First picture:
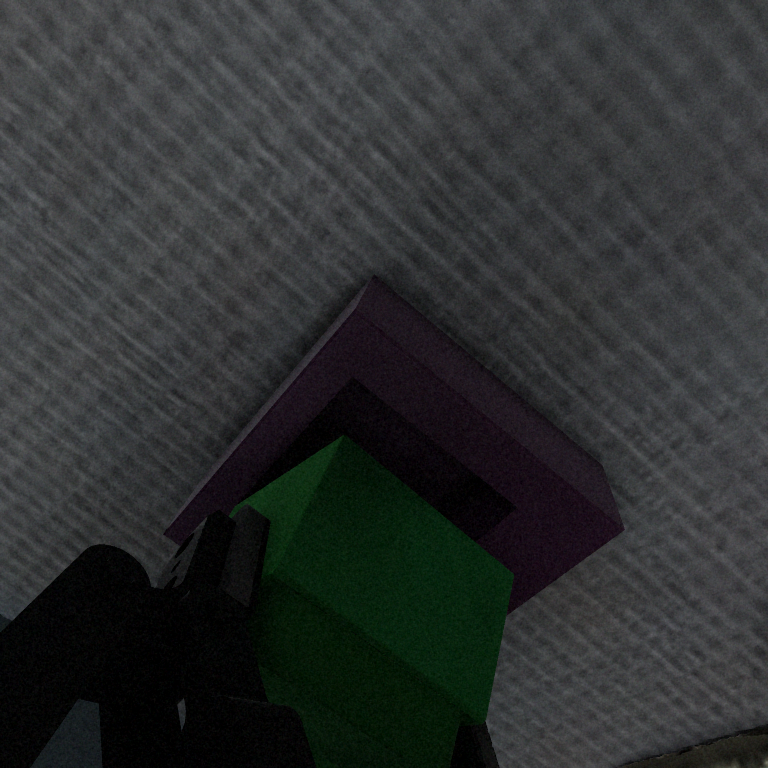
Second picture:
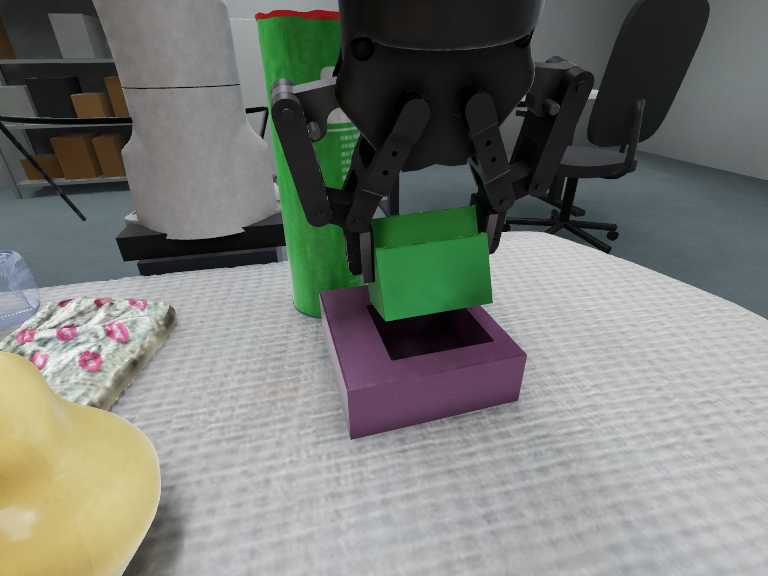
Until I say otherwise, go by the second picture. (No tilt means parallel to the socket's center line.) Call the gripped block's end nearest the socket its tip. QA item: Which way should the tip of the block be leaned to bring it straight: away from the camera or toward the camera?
The tip should be leaned 18.1° away from the camera.

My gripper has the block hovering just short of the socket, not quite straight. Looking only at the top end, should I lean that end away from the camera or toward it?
Toward the camera.

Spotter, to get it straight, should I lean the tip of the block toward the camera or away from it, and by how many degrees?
Away from the camera, 18.1°

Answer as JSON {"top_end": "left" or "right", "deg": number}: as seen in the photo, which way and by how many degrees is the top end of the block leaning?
{"top_end": "left", "deg": 9.0}
